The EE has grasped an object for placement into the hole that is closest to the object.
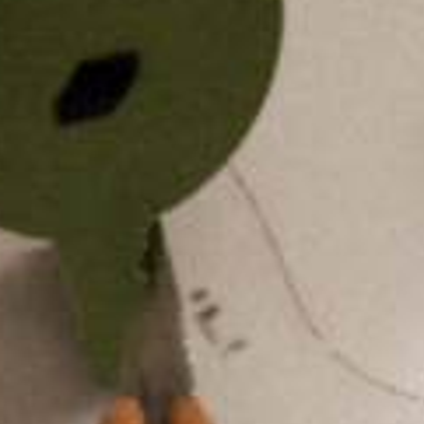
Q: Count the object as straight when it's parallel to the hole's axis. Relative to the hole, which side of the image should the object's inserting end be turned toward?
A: Left
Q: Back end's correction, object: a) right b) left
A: a
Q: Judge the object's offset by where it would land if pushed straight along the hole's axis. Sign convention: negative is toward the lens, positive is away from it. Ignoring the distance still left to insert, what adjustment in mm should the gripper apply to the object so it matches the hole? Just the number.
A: -6.8
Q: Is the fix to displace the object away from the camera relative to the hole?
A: No
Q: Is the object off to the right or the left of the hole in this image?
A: The right
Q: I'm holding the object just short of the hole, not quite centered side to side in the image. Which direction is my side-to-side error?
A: Rightward.
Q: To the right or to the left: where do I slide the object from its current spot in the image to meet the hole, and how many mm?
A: To the left, 2.7 mm
